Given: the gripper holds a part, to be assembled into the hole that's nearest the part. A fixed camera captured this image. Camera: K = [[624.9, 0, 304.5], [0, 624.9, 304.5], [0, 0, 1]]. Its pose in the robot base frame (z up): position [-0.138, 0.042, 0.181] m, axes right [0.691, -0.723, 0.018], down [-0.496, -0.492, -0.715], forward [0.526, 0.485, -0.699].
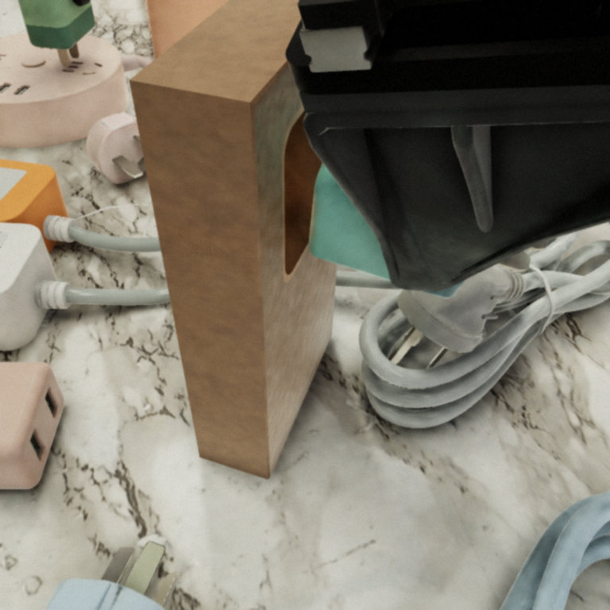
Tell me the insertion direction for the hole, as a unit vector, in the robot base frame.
[-0.41, 0.91, 0.00]
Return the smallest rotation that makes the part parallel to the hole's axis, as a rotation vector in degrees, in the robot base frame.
[-8, -3, -3]
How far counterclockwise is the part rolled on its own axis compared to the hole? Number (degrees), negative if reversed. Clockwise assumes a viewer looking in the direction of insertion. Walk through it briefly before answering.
Across its leading end, its midline runs from (308, 224) to (335, 152)
Matched to the hole, that would run from (310, 213) to (333, 164)
So it's rolled about 21° counterclockwise
=> 21
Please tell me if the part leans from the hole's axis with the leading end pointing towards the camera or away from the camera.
Towards
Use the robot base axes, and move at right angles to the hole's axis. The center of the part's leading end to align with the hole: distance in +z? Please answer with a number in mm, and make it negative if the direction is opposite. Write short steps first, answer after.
Move down in the image ≈ 0.6 mm, along [-0.52, -0.24, -0.82]
Move away from the camera ≈ -2.7 mm, along [0.75, 0.34, -0.57]
z: 0.6 × -0.82 + -2.7 × -0.57 = 1.0 mm
=> 1.0
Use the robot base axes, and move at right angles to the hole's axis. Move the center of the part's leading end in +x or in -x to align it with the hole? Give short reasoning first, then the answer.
Move down in the image ≈ 0.6 mm, along [-0.52, -0.24, -0.82]
Move away from the camera ≈ -2.7 mm, along [0.75, 0.34, -0.57]
x: 0.6 × -0.52 + -2.7 × 0.75 = -2.3 mm
=> -x
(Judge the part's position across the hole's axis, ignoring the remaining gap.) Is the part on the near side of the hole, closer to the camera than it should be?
No
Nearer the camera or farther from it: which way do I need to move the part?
Nearer the camera.
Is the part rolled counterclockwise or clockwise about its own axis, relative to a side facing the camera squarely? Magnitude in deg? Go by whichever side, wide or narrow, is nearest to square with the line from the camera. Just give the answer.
Clockwise, 33°
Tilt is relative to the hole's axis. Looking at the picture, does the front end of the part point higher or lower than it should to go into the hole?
higher
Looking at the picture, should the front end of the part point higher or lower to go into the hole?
lower
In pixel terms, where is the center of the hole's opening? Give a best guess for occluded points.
(304, 186)
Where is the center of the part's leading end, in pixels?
(322, 187)
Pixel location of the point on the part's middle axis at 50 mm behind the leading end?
(495, 240)
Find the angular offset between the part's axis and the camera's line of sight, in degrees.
84°
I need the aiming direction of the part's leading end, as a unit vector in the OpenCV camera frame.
[-0.95, -0.31, 0.08]
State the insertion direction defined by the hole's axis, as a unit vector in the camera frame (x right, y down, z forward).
[-0.94, -0.24, 0.22]
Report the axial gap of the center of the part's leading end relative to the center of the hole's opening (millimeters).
4.4 mm
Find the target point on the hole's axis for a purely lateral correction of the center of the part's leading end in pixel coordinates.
(319, 189)
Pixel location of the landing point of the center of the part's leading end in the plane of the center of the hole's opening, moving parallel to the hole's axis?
(307, 184)
